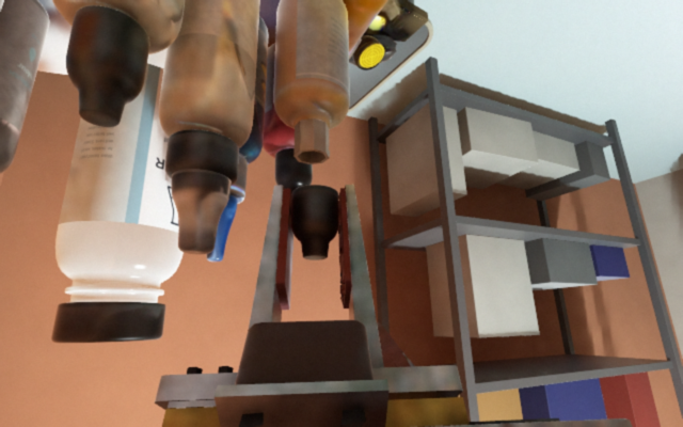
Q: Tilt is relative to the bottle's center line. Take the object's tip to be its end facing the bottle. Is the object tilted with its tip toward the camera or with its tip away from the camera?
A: It's tilted 2.6° with its tip away from the camera.

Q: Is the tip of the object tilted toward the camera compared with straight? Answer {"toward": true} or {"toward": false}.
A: {"toward": false}

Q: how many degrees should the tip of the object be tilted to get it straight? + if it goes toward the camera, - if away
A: +2.6°

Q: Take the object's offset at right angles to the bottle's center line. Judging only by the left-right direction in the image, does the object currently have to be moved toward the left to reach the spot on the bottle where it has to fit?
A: Yes

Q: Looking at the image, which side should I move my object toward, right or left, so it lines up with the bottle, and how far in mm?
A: Left, 1.5 mm

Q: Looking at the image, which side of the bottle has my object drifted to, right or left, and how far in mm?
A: Right, 1.5 mm
